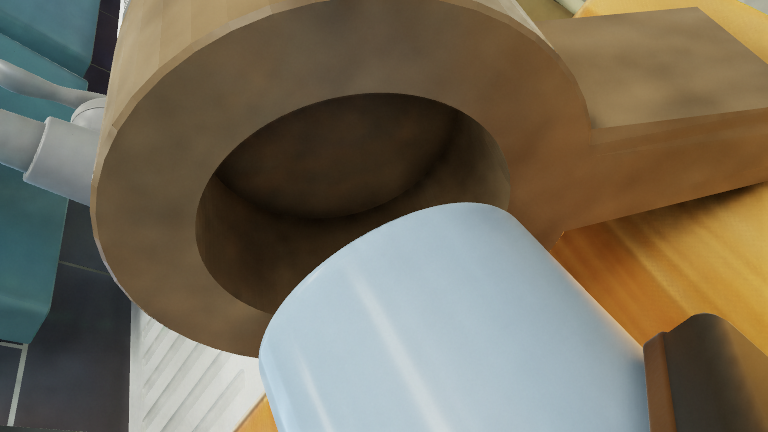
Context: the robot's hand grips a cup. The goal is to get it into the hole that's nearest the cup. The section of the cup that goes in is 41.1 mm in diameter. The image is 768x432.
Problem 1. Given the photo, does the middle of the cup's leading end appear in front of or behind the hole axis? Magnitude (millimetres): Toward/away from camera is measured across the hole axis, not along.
Behind, 4.0 mm
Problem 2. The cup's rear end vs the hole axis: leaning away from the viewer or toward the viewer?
Away
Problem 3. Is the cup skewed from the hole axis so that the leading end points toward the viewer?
Yes
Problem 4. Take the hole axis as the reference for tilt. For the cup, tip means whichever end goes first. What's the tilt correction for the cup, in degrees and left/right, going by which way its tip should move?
14° right
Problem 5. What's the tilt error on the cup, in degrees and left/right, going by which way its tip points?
14° left
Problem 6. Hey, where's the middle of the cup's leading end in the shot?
(395, 304)
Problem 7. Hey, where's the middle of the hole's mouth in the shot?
(359, 227)
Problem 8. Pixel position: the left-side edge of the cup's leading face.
(261, 375)
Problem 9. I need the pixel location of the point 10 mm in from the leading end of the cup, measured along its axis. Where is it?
(433, 368)
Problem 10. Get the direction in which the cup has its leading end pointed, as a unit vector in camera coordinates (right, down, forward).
[-0.46, -0.69, 0.56]
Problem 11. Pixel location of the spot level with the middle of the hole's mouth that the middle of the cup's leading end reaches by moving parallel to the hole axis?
(377, 242)
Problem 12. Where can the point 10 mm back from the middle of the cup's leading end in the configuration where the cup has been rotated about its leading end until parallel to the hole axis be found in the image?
(414, 371)
